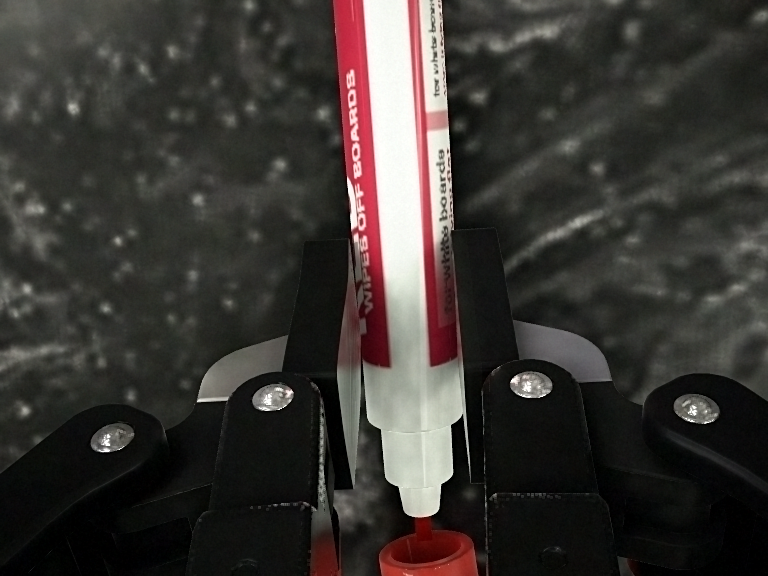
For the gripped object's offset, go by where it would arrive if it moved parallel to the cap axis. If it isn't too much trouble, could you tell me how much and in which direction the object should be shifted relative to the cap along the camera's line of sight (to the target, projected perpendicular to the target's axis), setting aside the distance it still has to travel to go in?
1.6 mm toward the camera
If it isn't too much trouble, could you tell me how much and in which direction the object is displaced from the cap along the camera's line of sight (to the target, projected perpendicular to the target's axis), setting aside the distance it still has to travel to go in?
1.6 mm away from the camera
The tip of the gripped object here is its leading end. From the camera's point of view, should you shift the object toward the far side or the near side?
The near side
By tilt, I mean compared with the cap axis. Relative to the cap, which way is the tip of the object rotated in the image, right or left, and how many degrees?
Left, 4.8 degrees
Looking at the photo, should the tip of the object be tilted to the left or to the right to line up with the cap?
To the right.
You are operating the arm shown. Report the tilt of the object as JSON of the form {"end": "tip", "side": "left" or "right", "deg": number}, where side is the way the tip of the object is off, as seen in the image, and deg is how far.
{"end": "tip", "side": "left", "deg": 4.8}
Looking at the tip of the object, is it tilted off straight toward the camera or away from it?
Away
